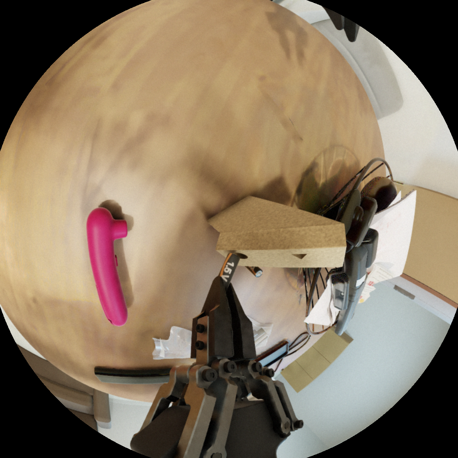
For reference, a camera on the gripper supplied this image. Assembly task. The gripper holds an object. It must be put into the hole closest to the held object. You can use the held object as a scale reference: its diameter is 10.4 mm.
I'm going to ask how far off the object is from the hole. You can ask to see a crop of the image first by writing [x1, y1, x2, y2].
[190, 220, 290, 320]
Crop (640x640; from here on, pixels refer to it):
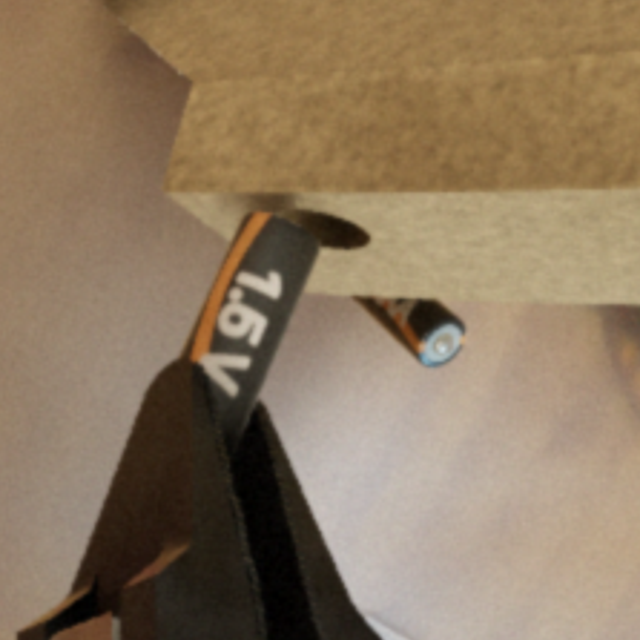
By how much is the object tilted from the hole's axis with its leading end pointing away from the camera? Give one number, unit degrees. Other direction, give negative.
0
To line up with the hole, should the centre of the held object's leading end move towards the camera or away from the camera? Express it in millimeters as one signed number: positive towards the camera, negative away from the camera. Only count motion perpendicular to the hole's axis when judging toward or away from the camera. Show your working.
Leading end at (283, 228), hole at (320, 230)
Gap along the axis ≈ 2.9 mm
Pushed straight in, it lands at (289, 206)
Its miss has a component of 16.0 px towards the camera
Scale that way ≈ 2.66 px/mm
Offset = 16.0 / 2.66 = 6.0 mm
Final answer: -6.0
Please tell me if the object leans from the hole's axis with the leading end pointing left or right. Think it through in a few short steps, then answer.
Leading end at (283, 228)
20 mm back along its center line: (218, 376)
If it were straight, that would be at (243, 384)
The difference has a component of 26.4 px left
At about 8.62 px/mm, that's 26.4 / 8.62 = 3.1 mm
Its back end leans asin(3.1 / 20) = 9° that way, so its leading end points right
Final answer: Right
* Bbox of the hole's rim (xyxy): [270, 209, 370, 249]
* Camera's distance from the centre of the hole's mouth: 13.7 cm
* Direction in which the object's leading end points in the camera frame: [0.39, -0.81, 0.43]
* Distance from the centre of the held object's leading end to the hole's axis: 7.5 mm
